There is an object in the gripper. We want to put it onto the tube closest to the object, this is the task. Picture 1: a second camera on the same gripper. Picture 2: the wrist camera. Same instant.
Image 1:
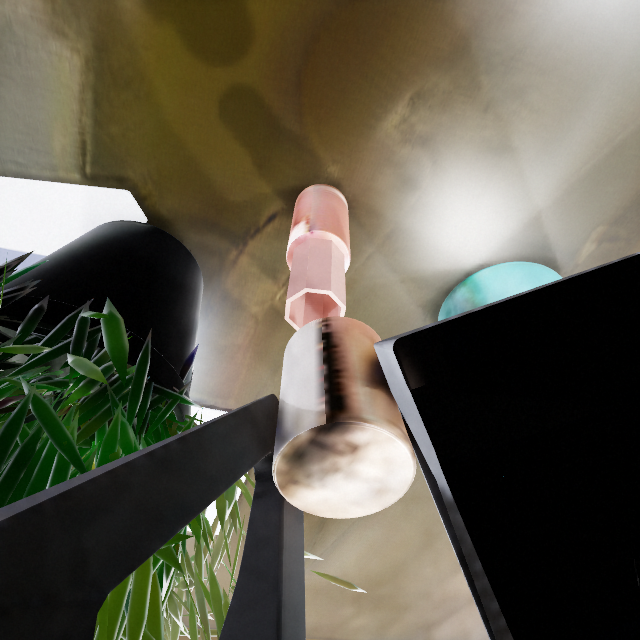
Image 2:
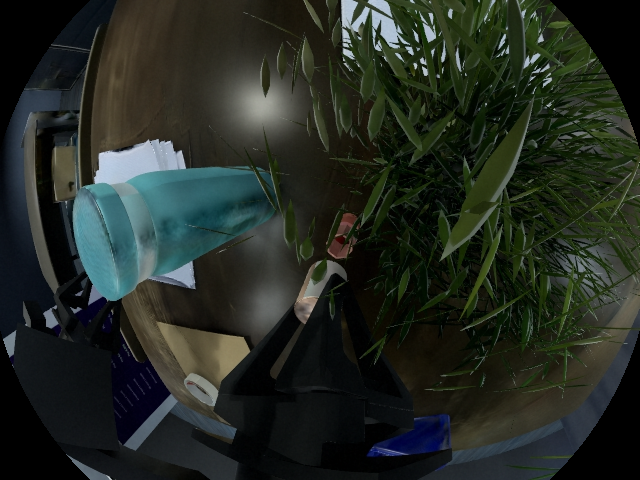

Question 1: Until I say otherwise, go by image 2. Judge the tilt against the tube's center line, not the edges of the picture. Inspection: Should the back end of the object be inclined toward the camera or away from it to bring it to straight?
The back end should be inclined 10° toward the camera.
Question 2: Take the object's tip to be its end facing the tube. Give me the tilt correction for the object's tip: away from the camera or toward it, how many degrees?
Away from the camera, 10°
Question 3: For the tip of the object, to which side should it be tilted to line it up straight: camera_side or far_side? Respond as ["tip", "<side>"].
["tip", "far_side"]
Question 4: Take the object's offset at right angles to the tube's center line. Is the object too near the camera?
No
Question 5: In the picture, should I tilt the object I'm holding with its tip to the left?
No
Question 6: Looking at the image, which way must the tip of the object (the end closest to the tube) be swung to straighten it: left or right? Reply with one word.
right
